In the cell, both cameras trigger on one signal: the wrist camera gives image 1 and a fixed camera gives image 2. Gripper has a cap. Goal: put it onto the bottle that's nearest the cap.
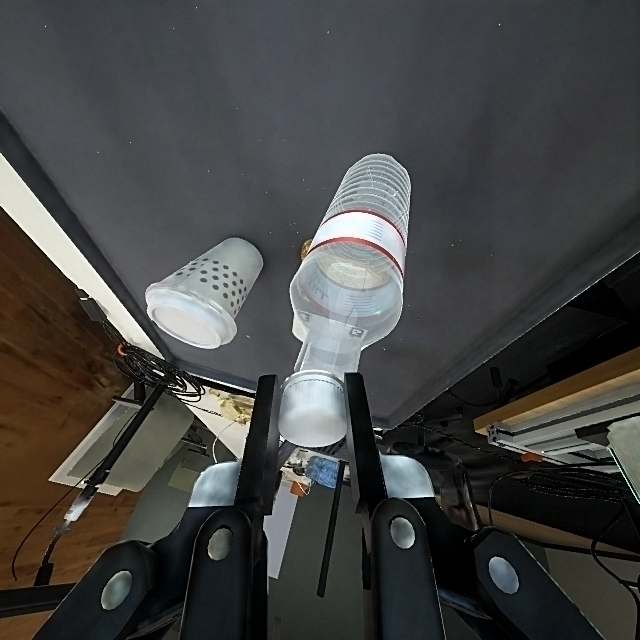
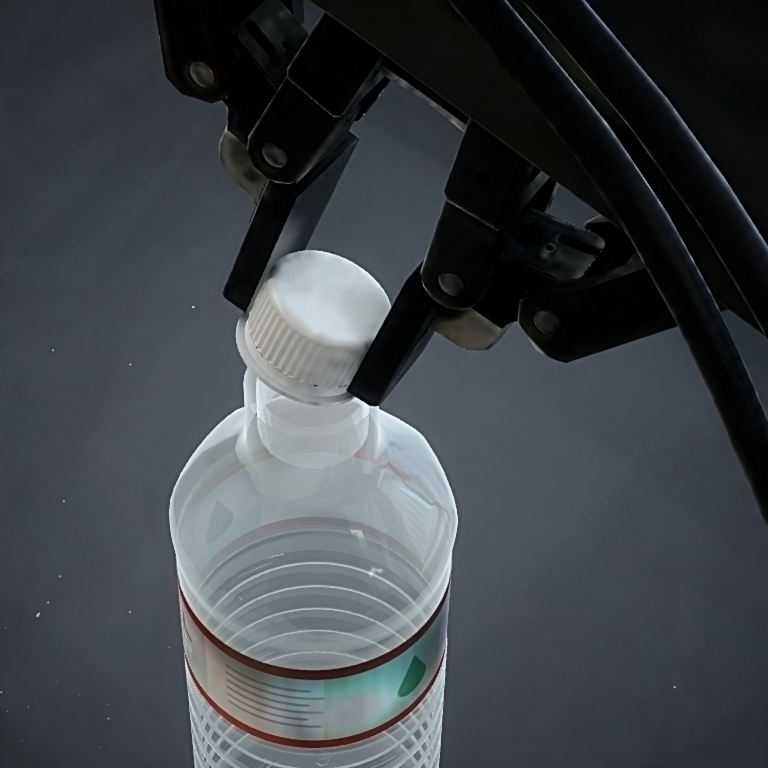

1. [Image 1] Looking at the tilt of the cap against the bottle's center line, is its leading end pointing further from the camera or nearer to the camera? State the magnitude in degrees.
Further, 18°
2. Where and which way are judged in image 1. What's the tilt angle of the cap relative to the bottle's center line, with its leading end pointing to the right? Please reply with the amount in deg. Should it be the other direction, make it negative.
-12
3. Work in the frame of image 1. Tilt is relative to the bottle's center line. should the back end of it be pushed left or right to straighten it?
left
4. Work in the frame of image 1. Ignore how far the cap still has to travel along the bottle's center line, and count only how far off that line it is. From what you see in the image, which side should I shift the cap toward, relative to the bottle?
The right
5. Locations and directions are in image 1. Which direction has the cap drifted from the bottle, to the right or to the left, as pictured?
It has drifted to the left.
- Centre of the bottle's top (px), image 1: x=324, y=379
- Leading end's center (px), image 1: x=313, y=392
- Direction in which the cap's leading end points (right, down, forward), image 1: [-0.01, -0.57, 0.82]
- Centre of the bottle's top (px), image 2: x=313, y=381
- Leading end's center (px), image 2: x=301, y=354
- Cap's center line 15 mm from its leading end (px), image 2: x=330, y=301
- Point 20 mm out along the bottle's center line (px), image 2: x=313, y=315
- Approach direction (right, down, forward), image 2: [-0.03, 0.62, 0.78]
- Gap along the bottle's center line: 6.5 mm
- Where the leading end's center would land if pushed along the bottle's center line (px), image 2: x=301, y=375
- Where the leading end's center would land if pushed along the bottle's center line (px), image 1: x=317, y=378
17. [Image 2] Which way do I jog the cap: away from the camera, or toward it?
toward
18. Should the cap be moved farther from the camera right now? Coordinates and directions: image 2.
No
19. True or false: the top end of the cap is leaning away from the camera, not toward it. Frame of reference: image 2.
True
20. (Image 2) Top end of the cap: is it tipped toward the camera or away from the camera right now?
away
